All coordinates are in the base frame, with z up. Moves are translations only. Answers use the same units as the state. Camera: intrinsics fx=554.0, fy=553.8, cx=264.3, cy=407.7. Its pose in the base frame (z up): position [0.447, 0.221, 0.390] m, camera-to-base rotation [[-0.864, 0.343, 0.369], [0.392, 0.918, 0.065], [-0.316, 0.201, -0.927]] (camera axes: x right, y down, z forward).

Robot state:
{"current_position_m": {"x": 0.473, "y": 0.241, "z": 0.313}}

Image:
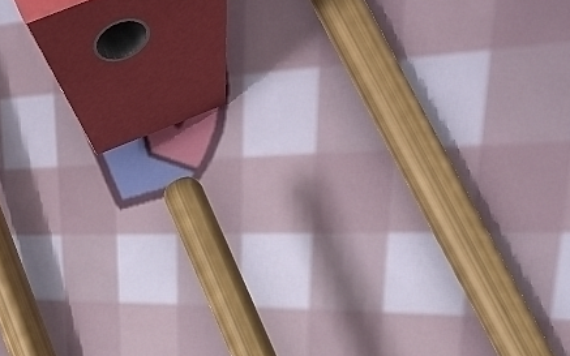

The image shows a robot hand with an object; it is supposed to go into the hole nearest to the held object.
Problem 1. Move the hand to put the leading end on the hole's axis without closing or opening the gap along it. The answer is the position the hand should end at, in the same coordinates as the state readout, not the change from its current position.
{"x": 0.471, "y": 0.241, "z": 0.316}
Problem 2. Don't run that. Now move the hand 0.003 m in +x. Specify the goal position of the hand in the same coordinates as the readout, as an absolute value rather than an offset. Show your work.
Now at {"x": 0.473, "y": 0.241, "z": 0.313}
Move by {"x": 0.003, "y": 0.000, "z": 0.000}
x: 0.473 + 0.003 = 0.476
y: 0.241 + 0.000 = 0.241
z: 0.313 + 0.000 = 0.313
Answer: {"x": 0.476, "y": 0.241, "z": 0.313}
